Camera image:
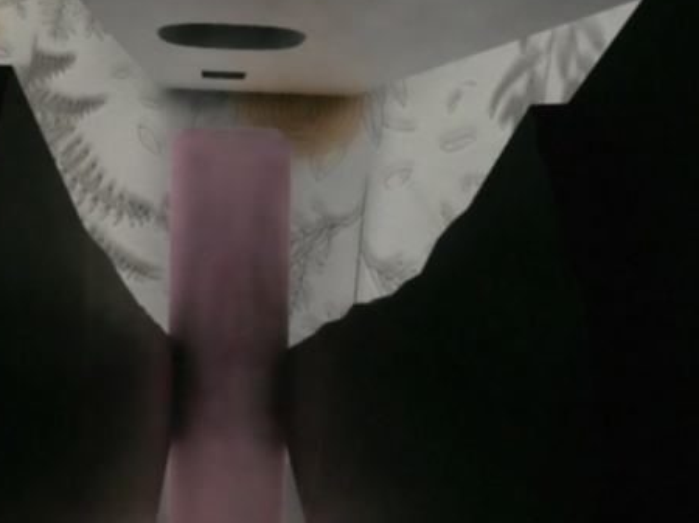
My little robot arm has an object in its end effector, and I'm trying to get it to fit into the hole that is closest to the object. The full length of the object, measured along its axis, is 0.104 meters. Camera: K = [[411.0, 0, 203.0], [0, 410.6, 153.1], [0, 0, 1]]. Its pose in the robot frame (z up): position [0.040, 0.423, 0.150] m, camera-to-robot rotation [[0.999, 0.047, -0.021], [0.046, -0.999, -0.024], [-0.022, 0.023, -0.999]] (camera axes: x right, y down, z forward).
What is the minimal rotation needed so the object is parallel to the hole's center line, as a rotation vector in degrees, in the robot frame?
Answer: [-4, 0, -2]

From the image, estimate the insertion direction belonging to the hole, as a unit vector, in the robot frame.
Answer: [0.00, 1.00, 0.00]

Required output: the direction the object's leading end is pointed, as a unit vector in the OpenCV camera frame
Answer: [0.01, -1.00, -0.09]

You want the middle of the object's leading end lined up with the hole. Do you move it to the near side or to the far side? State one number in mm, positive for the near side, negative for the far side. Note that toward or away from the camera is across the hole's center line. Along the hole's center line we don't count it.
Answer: 1.6

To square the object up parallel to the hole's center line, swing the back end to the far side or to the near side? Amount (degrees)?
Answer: Near side, 3.7°

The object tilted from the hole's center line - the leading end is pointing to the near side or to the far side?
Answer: Near side

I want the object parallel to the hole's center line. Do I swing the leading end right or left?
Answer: Right

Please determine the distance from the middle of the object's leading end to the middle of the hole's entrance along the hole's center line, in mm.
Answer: 16.4 mm

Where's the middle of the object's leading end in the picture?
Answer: (230, 127)

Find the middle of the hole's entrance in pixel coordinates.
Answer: (230, 38)

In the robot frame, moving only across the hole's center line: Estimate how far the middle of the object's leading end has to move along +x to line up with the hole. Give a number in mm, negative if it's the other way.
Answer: -0.8

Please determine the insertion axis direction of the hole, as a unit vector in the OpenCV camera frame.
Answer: [0.05, -1.00, -0.02]

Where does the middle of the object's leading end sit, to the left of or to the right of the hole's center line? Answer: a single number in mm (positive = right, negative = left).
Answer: 0.8

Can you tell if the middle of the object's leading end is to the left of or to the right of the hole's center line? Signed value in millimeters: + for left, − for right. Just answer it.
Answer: -0.8

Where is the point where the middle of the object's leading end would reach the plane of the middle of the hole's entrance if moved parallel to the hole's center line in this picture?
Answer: (234, 40)

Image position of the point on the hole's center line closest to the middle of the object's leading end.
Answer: (226, 126)

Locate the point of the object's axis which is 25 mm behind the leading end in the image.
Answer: (228, 255)
